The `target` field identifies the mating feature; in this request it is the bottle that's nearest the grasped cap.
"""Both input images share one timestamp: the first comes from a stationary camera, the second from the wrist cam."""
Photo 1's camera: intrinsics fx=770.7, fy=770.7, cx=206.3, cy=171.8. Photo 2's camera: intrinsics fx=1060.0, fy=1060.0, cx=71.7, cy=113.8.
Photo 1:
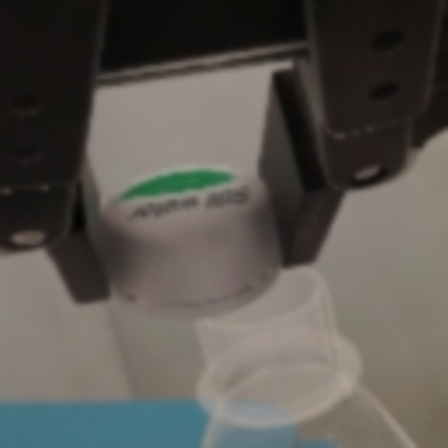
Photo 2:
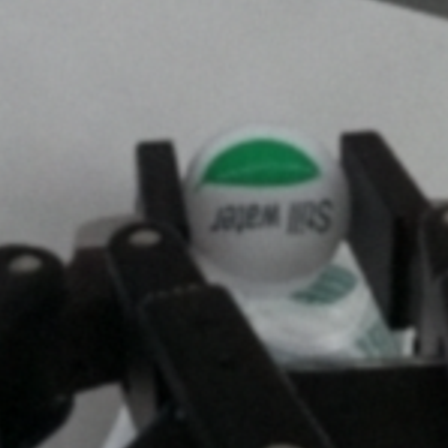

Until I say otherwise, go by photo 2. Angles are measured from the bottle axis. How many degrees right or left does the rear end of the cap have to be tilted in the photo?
6.7° left.
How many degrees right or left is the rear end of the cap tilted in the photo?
6.7° right.
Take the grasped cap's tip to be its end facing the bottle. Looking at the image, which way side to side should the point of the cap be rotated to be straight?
Right
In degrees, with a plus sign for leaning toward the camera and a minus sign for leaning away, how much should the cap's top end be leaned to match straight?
-6.4°
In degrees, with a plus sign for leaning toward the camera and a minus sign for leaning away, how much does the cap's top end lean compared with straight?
+6.4°
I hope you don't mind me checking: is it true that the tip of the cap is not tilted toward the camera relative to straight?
Yes
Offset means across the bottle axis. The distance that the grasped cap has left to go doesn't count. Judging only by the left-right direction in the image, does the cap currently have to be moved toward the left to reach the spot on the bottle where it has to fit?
No
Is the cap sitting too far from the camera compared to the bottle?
Yes
